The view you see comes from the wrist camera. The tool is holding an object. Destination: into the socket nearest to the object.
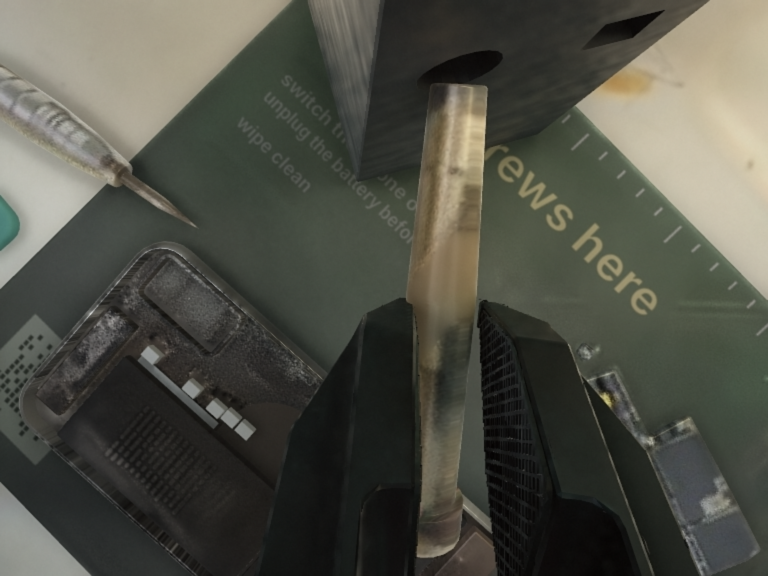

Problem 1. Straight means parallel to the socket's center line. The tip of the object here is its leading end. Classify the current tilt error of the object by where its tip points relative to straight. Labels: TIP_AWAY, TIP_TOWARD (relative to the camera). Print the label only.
TIP_TOWARD
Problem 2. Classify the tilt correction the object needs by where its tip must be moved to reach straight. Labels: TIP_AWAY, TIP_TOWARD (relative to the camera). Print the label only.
TIP_AWAY
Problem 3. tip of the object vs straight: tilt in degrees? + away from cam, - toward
-14°
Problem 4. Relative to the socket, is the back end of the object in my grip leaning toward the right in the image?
No
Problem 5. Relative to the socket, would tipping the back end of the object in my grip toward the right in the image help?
Yes
